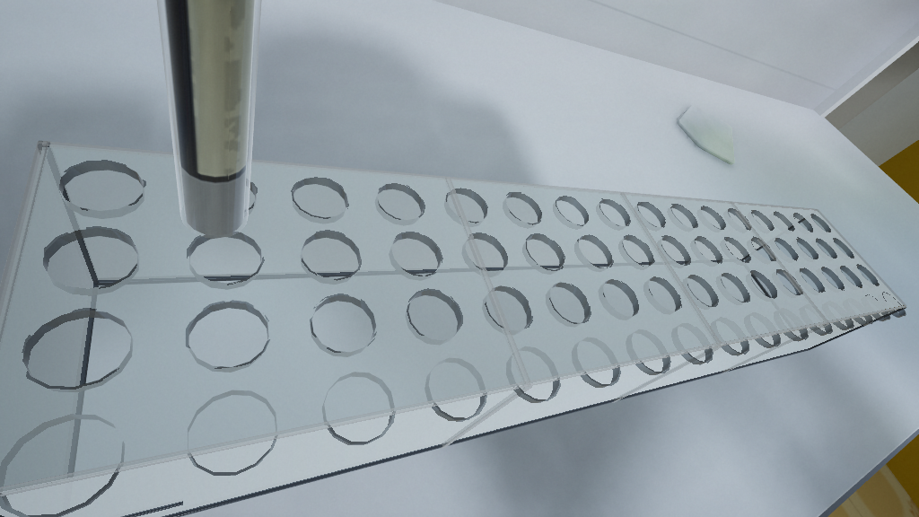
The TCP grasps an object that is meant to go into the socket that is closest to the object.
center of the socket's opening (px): [226, 255]
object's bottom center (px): [215, 215]
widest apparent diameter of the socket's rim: 73 px
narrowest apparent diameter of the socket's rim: 52 px
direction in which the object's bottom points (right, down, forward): [-0.39, 0.58, 0.72]
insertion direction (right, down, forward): [-0.39, 0.57, 0.72]
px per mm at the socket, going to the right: 6.3
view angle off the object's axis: 40 deg

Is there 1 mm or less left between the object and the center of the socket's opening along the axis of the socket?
no
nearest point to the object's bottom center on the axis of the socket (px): [226, 218]
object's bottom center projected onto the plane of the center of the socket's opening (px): [216, 253]

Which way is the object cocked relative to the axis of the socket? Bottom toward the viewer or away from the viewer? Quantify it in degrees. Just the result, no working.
toward, 1 deg

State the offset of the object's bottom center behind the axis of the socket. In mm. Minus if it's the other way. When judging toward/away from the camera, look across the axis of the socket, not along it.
1
